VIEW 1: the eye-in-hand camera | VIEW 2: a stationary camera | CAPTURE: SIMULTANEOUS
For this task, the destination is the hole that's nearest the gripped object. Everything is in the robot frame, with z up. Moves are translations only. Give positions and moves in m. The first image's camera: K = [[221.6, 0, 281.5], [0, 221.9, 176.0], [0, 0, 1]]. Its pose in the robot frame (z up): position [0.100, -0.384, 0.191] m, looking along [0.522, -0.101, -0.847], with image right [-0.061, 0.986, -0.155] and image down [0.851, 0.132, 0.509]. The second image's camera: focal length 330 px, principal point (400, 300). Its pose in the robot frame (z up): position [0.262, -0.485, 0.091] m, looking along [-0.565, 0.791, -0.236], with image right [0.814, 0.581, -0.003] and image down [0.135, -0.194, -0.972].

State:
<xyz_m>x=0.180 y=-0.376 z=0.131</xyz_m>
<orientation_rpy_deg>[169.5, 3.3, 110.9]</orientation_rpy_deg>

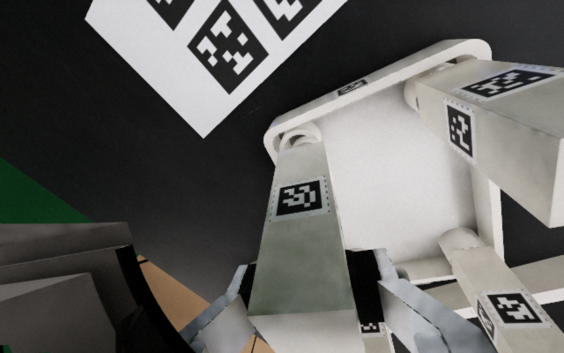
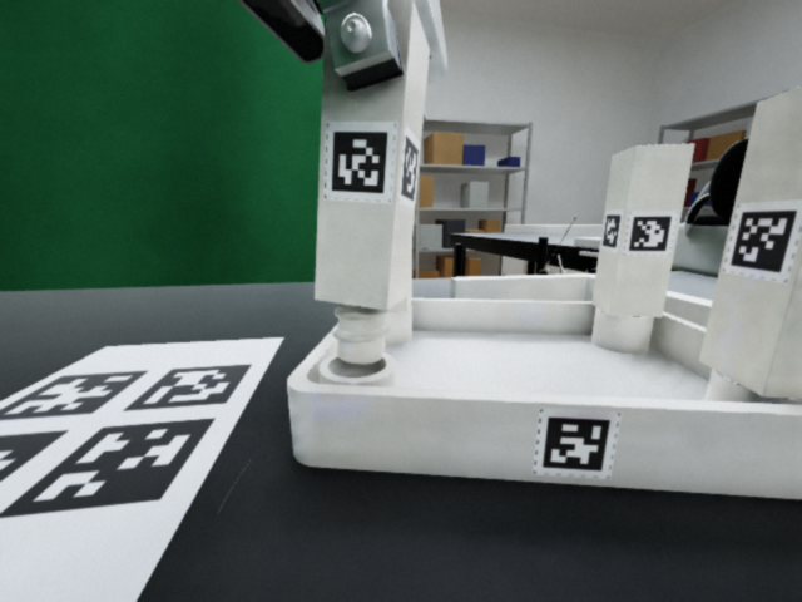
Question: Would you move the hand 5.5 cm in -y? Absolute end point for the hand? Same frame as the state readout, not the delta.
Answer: x=0.180 y=-0.431 z=0.131
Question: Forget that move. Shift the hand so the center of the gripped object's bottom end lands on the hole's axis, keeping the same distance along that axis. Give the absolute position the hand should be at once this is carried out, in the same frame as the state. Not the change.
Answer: x=0.183 y=-0.380 z=0.131
